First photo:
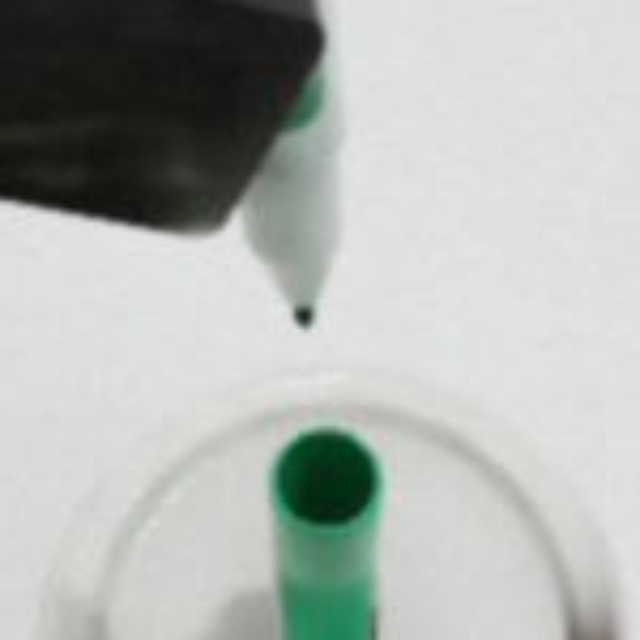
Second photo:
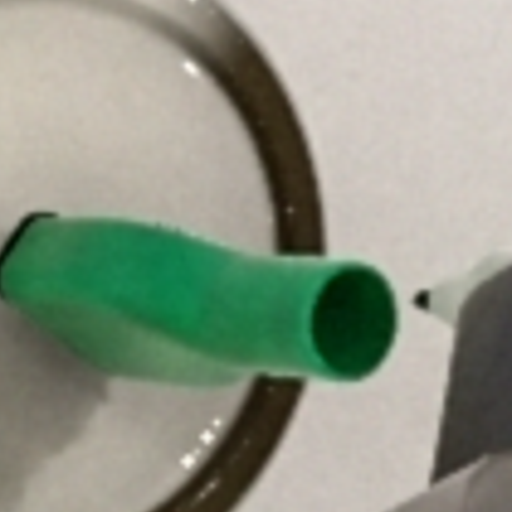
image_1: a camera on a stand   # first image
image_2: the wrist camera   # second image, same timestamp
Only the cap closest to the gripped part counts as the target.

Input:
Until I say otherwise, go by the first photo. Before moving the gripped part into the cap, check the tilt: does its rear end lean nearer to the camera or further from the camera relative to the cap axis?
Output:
further
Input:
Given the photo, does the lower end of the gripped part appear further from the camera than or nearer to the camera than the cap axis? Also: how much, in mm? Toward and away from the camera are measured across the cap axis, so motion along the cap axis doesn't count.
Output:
further, 6.6 mm
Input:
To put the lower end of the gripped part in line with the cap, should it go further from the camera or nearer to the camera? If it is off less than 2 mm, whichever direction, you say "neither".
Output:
nearer
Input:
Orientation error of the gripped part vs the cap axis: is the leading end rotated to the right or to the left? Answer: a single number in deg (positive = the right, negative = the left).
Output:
2
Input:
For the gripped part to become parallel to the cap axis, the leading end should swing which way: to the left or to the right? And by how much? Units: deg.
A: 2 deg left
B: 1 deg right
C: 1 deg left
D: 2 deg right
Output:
A
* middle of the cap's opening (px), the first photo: [325, 478]
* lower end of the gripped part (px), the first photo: [305, 331]
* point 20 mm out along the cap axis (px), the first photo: [325, 375]
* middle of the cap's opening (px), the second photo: [353, 321]
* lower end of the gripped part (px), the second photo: [410, 300]
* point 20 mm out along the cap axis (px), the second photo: [505, 334]
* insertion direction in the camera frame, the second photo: [-0.70, 0.04, 0.71]
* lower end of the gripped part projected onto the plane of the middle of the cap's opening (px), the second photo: [296, 291]
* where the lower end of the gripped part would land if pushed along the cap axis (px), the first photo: [308, 412]
